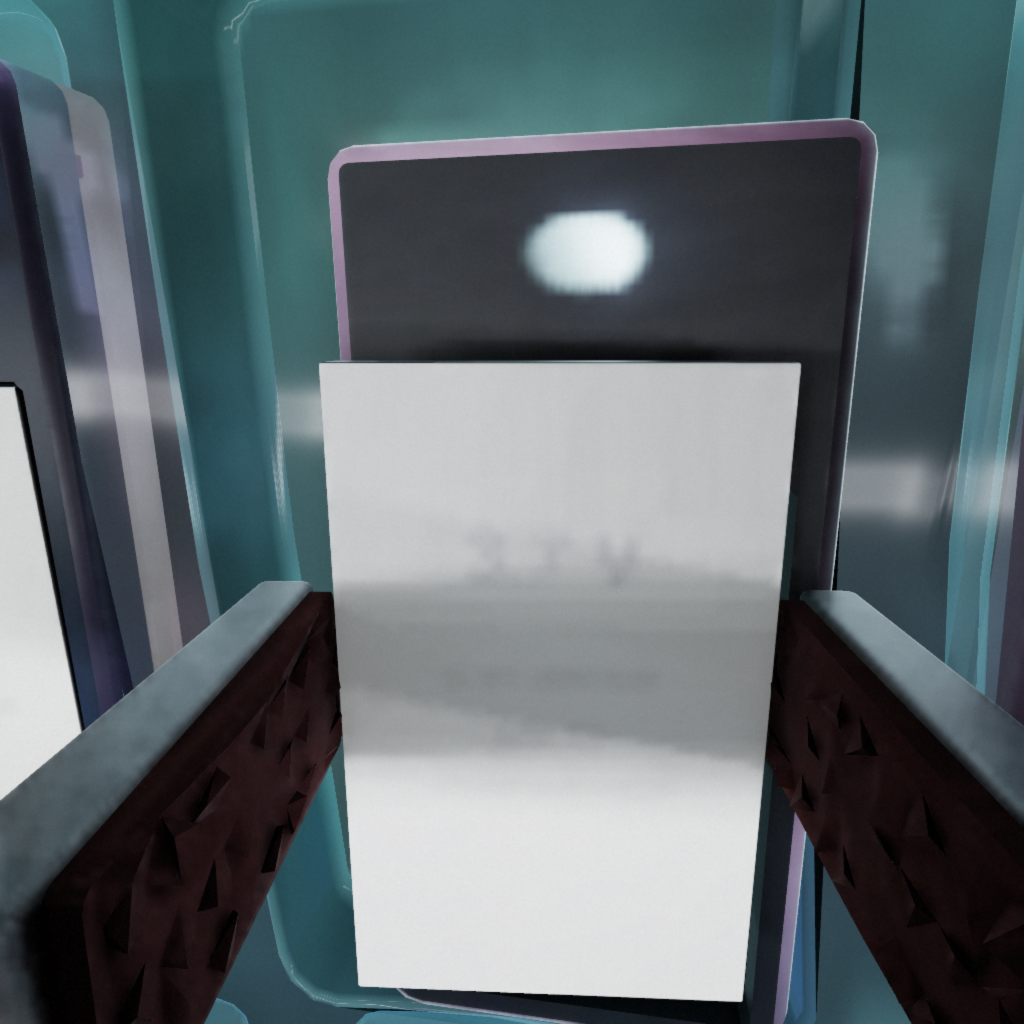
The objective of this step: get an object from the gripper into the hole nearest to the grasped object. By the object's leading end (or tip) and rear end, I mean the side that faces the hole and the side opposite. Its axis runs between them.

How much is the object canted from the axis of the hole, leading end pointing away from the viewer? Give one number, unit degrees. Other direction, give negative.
2
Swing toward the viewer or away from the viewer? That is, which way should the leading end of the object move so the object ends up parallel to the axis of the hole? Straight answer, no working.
Toward
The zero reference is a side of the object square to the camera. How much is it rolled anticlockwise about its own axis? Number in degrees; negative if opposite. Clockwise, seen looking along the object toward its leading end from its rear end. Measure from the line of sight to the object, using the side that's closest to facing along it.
-1
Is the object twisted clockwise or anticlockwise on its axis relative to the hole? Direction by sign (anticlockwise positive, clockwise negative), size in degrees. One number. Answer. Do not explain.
0
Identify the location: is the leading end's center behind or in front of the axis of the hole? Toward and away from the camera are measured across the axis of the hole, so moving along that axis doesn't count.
In front
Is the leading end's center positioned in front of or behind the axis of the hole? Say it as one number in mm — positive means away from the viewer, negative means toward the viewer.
-13
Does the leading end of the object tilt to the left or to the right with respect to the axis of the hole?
Left
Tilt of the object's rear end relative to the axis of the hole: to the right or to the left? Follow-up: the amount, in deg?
6° right
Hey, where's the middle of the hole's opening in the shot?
(578, 770)
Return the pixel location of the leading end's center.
(551, 692)
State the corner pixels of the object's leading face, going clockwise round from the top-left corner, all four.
(332, 360), (785, 360), (732, 966), (367, 952)
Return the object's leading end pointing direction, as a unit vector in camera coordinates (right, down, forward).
[0.05, -0.24, 0.97]
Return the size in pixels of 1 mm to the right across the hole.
8.7
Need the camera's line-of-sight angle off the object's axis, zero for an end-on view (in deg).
28
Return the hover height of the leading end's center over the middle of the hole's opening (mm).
7
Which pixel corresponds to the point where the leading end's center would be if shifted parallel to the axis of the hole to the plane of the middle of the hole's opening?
(558, 662)
